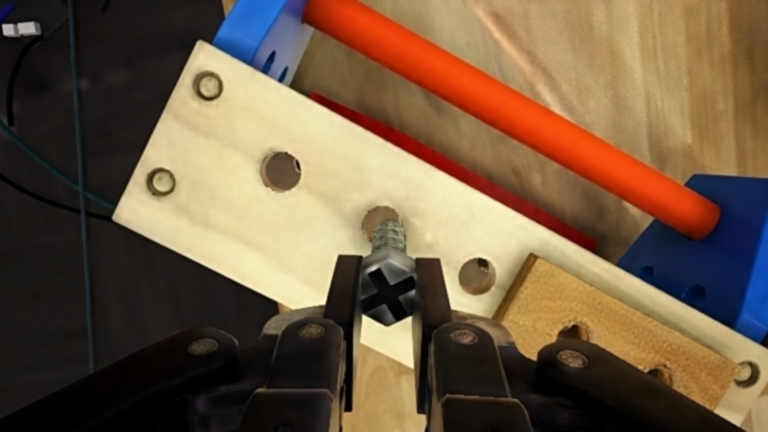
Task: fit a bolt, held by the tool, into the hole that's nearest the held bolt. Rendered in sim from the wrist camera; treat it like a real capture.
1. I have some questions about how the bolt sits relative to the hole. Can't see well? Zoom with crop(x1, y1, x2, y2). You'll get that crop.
crop(340, 180, 440, 280)
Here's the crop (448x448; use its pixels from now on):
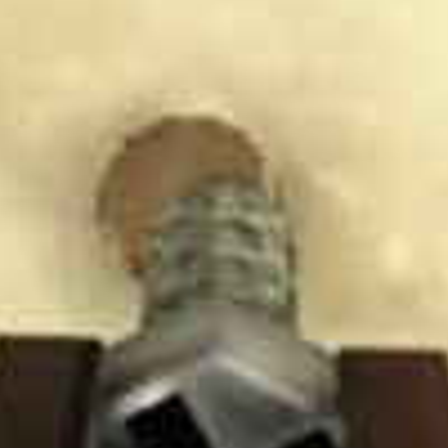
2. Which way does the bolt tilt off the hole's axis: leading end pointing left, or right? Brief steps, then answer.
Leading end at (221, 211)
30 mm back along its center line: (218, 365)
If it were straight, that would be at (251, 280)
The difference has a component of 32.2 px left
At about 15.04 px/mm, that's 32.2 / 15.04 = 2.1 mm
Its tail end leans asin(2.1 / 30) = 4° that way, so its leading end points right
Answer: right
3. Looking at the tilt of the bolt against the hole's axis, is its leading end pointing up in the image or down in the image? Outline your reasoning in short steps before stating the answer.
Leading end at (221, 211)
30 mm back along its center line: (218, 365)
If it were straight, that would be at (251, 280)
The difference has a component of 85.9 px down in the image
At about 14.81 px/mm, that's 85.9 / 14.81 = 5.8 mm
Its tail end leans asin(5.8 / 30) = 11° that way, so its leading end points up in the image
Answer: up
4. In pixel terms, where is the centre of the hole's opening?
(189, 204)
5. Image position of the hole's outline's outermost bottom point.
(189, 291)
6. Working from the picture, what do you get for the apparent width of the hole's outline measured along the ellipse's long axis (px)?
175
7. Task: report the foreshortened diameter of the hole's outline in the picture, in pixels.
169
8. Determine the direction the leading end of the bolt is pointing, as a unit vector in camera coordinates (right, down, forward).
[0.02, -0.32, 0.95]
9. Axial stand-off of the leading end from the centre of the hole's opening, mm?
Hard to tell when looking along the axis: probably 0 to 13 mm. A side view would settle it.
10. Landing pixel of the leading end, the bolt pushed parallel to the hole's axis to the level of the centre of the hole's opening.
(219, 205)
